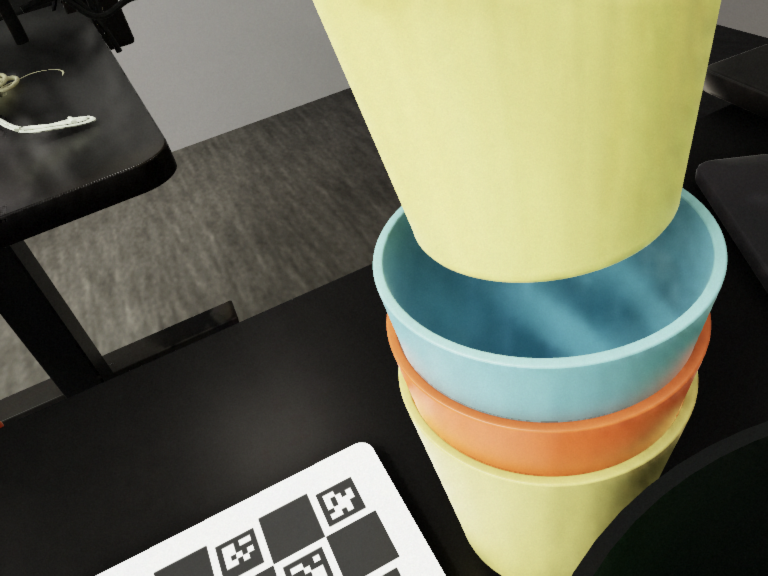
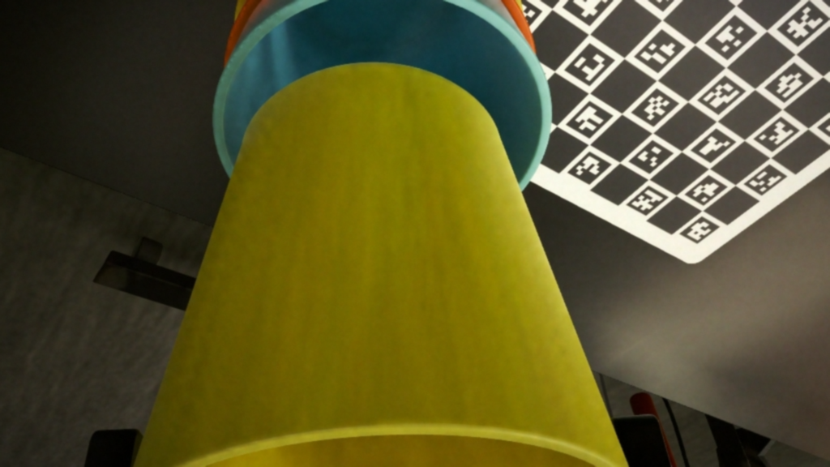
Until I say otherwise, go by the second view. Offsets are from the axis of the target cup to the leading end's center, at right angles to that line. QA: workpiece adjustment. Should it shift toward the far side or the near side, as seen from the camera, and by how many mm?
Near side, 0.7 mm
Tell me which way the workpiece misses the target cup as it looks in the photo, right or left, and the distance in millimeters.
Left, 3.1 millimeters
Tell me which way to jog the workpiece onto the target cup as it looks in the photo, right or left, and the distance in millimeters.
Right, 3.1 millimeters
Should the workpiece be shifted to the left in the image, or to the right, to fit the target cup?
It should be shifted to the right.
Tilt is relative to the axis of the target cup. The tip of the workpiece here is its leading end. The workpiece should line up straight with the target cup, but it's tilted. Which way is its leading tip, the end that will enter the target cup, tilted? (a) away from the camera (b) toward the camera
b
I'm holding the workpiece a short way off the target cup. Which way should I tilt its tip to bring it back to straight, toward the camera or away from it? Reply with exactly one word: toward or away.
away
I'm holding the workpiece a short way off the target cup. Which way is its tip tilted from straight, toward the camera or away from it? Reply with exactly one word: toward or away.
toward
